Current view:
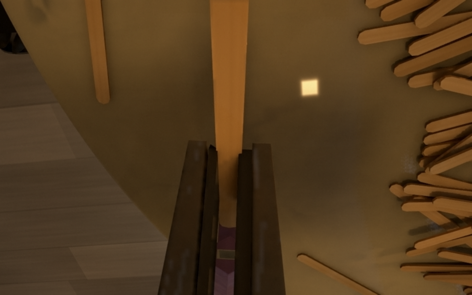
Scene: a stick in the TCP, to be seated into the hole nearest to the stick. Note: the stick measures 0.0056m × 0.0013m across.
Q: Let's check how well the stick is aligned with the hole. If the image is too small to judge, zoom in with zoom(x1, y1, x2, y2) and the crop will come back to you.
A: zoom(180, 175, 300, 295)
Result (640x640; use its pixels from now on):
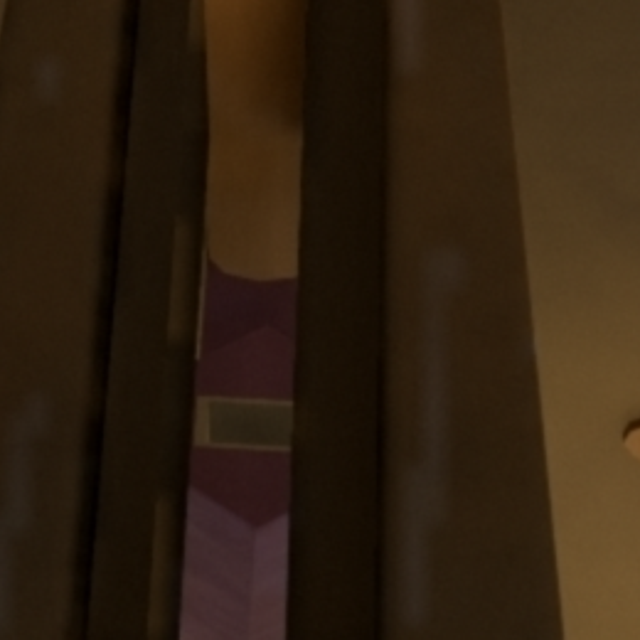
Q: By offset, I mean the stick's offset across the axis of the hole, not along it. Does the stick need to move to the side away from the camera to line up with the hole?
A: No
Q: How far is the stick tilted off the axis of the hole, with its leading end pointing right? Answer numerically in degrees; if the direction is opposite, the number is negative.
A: +1
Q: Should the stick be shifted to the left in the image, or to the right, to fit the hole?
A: It should be shifted to the right.
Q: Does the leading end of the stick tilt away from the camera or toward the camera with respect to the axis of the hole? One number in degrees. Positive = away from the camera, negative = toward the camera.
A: -4
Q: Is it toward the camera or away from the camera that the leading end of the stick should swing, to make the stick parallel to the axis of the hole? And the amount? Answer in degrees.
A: Away, 4 degrees
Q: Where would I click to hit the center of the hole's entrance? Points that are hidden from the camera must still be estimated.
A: (262, 424)
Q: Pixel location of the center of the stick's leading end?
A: (260, 270)
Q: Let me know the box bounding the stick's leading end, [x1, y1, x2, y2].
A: [219, 257, 301, 283]
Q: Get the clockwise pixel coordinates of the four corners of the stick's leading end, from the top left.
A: (221, 257), (301, 261), (300, 283), (219, 278)
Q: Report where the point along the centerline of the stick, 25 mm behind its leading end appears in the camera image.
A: (261, 51)
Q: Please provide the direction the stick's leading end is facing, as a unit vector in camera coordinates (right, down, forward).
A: [-0.01, 0.56, 0.83]
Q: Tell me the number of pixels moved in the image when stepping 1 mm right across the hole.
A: 15.9
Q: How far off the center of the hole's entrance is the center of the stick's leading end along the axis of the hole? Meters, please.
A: 0.020 m
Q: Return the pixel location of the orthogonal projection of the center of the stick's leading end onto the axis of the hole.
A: (269, 322)
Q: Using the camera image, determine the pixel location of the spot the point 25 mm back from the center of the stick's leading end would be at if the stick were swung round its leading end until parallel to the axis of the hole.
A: (271, 85)
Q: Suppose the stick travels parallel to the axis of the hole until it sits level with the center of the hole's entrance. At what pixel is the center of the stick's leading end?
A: (254, 377)
